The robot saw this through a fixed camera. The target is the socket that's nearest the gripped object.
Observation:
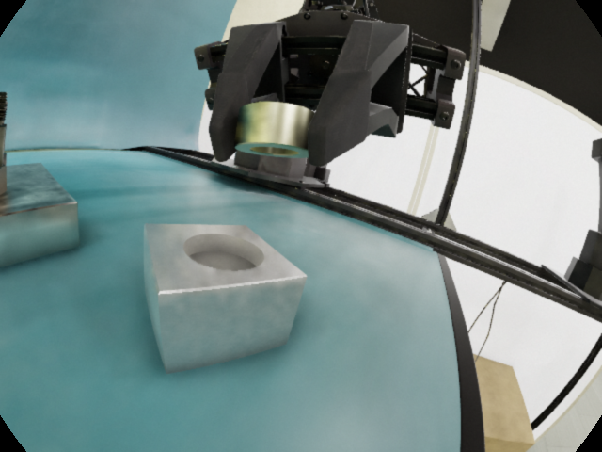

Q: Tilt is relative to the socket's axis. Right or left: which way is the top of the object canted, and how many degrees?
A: Left, 7 degrees
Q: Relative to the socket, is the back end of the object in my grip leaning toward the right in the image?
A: No
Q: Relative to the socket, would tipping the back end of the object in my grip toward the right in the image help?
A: Yes
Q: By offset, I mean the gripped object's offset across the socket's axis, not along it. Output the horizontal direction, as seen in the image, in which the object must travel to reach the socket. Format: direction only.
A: left
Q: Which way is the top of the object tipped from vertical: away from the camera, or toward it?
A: away
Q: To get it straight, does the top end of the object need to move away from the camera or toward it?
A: Toward
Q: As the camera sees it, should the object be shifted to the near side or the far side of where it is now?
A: the near side
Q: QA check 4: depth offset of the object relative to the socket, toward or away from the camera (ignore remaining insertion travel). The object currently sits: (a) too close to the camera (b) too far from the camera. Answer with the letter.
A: b
